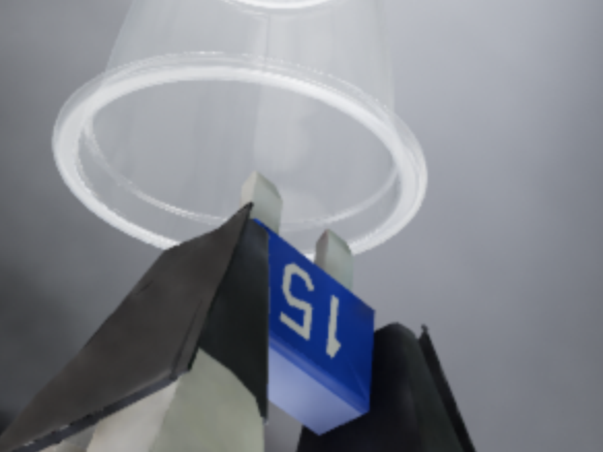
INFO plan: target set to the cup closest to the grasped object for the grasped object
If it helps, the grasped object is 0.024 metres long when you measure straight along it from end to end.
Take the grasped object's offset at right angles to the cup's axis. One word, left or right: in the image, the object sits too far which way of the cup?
right
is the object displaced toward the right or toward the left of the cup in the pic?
toward the right
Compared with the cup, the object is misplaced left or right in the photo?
Right
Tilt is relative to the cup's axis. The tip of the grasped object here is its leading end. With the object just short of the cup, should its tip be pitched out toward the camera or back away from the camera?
Out toward the camera
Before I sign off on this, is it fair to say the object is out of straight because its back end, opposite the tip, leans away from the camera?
No
